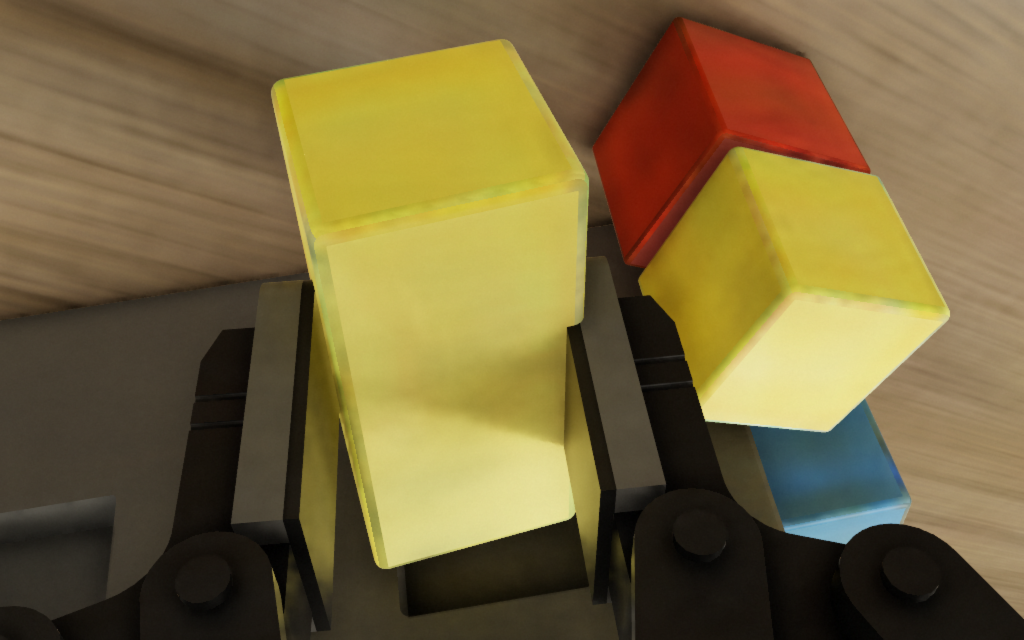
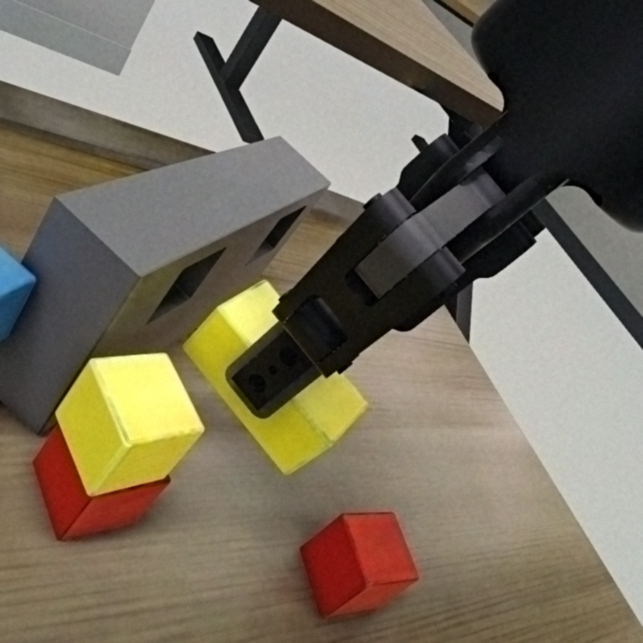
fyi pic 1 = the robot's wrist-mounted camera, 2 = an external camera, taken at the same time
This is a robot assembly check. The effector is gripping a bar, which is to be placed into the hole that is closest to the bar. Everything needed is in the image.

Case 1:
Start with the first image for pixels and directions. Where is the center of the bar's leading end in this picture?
[454, 468]
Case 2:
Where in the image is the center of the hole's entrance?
[486, 514]
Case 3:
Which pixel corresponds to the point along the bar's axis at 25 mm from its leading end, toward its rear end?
[442, 354]
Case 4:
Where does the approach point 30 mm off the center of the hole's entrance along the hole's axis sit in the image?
[466, 413]
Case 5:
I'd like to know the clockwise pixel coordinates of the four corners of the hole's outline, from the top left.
[387, 450], [563, 421], [597, 585], [400, 618]
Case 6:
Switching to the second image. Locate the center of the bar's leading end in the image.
[223, 311]
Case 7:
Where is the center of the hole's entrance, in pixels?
[186, 285]
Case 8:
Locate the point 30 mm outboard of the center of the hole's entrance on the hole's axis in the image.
[246, 341]
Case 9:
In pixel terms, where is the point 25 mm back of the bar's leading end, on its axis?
[266, 364]
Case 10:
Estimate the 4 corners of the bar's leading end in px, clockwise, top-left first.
[216, 305], [266, 276], [229, 316], [179, 346]
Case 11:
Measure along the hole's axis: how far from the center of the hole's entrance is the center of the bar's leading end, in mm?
16.1 mm
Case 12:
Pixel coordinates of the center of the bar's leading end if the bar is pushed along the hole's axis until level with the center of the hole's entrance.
[192, 282]
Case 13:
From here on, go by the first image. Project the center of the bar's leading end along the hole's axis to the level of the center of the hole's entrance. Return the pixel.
[465, 518]
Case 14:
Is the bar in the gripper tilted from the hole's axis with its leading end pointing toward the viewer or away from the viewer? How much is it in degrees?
toward, 6°
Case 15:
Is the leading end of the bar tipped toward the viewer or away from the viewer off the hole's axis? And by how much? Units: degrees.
toward, 6°
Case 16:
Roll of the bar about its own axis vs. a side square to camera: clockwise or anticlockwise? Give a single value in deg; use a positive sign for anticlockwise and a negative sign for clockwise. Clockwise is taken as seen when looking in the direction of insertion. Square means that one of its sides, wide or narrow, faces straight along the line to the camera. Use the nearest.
10
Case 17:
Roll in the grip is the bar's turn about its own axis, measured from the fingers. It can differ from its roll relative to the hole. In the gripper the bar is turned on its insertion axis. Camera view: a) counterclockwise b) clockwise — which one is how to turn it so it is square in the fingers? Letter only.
b
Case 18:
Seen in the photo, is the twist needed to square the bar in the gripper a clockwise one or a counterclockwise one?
It's a clockwise twist.
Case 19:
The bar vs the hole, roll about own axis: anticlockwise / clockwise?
anticlockwise
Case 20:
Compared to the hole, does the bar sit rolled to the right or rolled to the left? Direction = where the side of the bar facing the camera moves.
right
